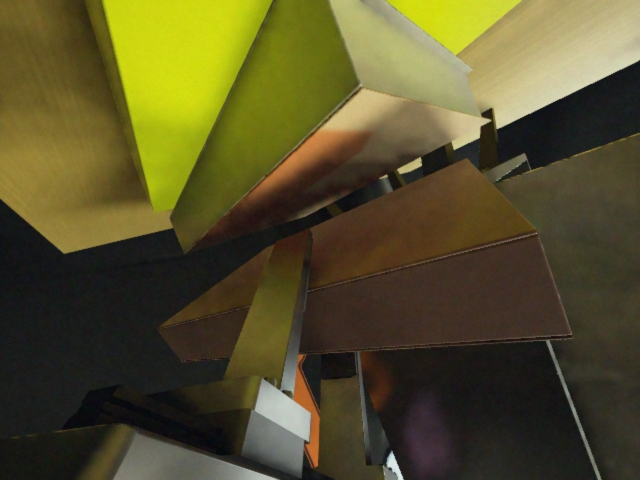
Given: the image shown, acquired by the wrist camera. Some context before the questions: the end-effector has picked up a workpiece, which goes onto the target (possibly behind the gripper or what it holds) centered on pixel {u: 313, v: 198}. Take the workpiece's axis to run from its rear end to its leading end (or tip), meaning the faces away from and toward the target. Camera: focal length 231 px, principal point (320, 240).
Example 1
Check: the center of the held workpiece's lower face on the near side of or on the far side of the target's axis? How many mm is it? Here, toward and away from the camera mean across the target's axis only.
Unclear from this view: probably between 7.0 mm to the near side and 17.0 mm to the far side. A closer look or another angle would help.

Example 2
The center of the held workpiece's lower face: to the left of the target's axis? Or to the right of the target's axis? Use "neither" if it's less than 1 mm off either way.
Left

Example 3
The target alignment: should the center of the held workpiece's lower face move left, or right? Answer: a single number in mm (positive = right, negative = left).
18.6

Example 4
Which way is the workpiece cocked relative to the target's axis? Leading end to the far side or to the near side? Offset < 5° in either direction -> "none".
Near side

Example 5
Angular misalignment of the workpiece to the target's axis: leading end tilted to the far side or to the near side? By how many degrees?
Near side, 9.3°

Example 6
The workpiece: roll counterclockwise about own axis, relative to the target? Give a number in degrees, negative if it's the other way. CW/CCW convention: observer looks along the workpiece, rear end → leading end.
-15.8

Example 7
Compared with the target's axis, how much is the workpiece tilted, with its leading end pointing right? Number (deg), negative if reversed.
-7.2
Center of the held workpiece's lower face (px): (309, 244)
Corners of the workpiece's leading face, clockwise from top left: (155, 328), (266, 247), (466, 157), (537, 229)
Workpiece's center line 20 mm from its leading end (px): (319, 263)
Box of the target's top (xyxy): [183, 88, 492, 254]
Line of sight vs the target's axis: 81.9°
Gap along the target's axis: 36.6 mm
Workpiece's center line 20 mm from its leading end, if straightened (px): (317, 265)
